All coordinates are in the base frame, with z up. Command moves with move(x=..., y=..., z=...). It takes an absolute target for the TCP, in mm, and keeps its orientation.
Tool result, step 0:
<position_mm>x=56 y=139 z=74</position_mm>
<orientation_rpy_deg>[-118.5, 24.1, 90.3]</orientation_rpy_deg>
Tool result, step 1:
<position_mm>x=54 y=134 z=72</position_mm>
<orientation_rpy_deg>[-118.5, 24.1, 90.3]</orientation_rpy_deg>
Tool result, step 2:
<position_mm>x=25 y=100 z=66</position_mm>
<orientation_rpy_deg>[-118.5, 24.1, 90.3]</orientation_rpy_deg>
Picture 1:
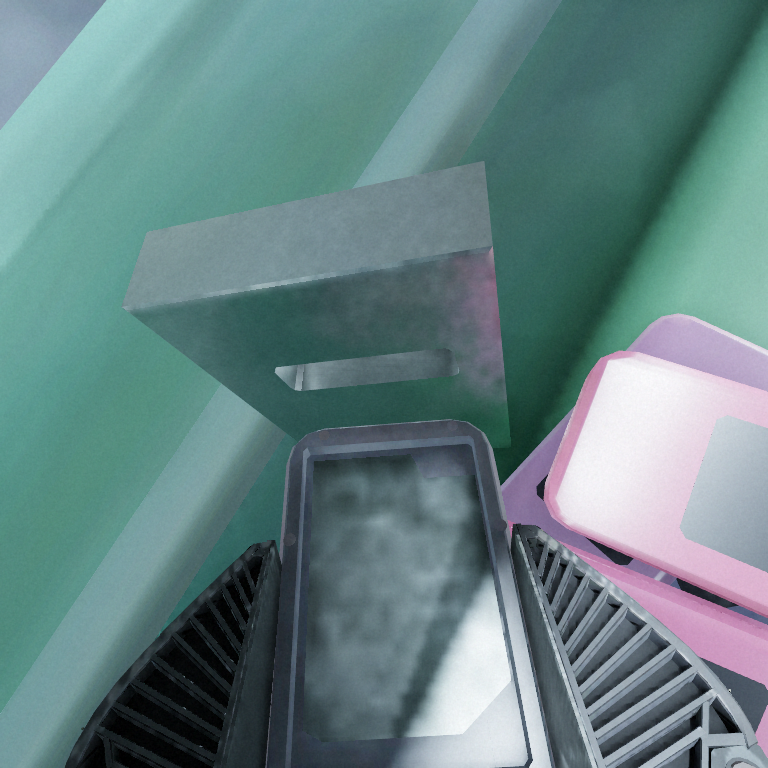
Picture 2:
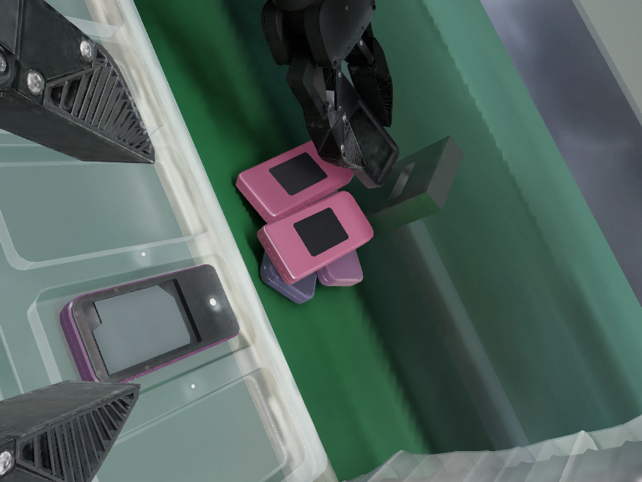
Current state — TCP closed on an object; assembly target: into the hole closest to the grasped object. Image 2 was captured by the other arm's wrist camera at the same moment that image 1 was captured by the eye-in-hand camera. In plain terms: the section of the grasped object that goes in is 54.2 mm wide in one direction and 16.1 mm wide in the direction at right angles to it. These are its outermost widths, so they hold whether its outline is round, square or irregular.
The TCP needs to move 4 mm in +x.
move(x=29, y=100, z=66)
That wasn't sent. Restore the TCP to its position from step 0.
move(x=56, y=139, z=74)
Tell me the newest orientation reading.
[-118.5, 24.1, 90.3]
